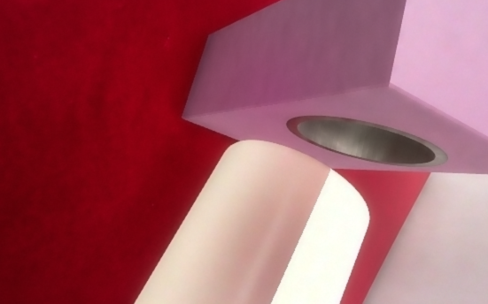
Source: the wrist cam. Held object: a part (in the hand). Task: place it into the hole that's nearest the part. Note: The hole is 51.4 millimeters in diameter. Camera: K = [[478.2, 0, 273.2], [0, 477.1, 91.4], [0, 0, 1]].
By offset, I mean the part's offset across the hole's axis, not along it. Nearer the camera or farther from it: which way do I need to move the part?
Farther from it.
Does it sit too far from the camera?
No.
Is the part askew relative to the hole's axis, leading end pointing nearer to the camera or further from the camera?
further
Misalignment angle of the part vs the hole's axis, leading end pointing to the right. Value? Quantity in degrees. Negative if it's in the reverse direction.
10
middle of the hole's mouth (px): [363, 143]
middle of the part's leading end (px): [295, 186]
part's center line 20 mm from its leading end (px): [267, 244]
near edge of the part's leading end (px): [303, 151]
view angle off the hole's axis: 77°
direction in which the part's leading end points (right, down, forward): [0.43, -0.74, 0.51]
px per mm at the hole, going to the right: 2.7
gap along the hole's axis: 25 mm
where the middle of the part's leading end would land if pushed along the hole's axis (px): [314, 111]
